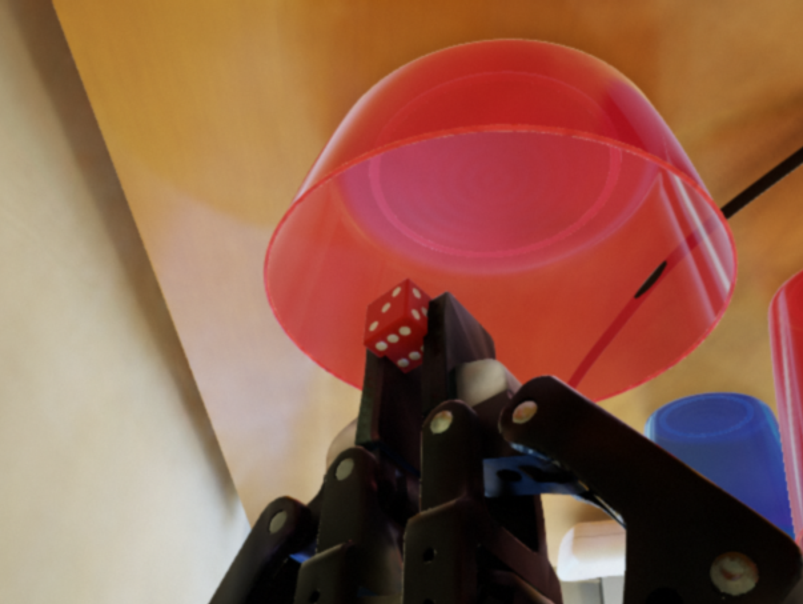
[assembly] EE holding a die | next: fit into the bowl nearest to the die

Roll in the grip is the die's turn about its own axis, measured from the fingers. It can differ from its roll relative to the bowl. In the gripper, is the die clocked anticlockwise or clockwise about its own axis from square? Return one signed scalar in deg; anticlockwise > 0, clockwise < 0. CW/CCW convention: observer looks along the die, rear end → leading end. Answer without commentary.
+5

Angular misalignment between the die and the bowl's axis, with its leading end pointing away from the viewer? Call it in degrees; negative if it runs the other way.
+12

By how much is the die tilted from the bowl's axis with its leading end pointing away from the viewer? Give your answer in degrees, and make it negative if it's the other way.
+12

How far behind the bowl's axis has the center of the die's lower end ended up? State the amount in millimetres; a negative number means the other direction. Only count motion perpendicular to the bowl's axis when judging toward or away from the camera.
-6.8

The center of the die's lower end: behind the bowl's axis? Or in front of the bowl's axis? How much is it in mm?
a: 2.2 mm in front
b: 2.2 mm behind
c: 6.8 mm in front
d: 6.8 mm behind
c
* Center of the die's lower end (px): (406, 307)
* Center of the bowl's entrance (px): (491, 305)
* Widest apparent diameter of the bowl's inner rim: 466 px
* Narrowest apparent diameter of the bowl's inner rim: 283 px
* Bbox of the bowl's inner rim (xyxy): [266, 127, 732, 411]
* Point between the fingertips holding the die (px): (432, 335)
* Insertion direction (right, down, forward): [0.04, -0.82, 0.57]
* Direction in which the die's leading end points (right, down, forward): [0.03, -0.68, 0.74]
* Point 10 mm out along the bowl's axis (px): (492, 337)
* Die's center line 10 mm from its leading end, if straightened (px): (404, 340)
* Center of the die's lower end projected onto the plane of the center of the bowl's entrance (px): (407, 288)
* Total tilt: 12°
